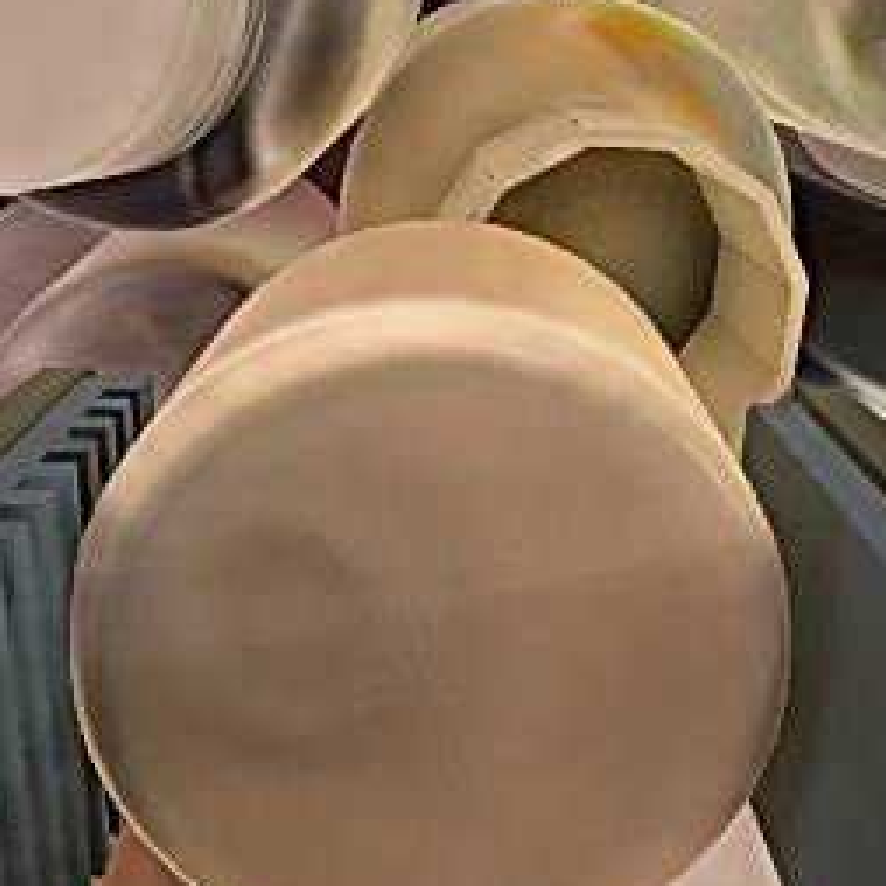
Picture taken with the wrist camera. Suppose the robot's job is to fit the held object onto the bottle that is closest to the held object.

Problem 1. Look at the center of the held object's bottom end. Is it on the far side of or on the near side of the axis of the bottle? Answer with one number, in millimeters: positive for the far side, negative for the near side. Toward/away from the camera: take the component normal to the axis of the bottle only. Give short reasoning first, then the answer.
Leading end at (439, 485), bottle at (618, 324)
Gap along the axis ≈ 20.9 mm
Pushed straight on, it lands at (436, 406)
Its miss has a component of 21.4 px to the far side
Scale that way ≈ 10.72 px/mm
Offset = 21.4 / 10.72 = 2.0 mm
=> 2.0
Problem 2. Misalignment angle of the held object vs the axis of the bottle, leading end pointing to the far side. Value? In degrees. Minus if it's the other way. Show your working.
If it were straight, the held object would be seen about 20° from end-on
It's seen about 19° from end-on
Its back end leans 20 - 19 = 1° to the near side, so its leading end points to the far side
=> 1
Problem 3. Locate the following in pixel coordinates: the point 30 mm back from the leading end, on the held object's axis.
(438, 667)
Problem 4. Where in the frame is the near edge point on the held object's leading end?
(351, 232)
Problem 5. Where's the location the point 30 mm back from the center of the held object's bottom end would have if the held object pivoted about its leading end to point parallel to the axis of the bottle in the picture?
(448, 677)
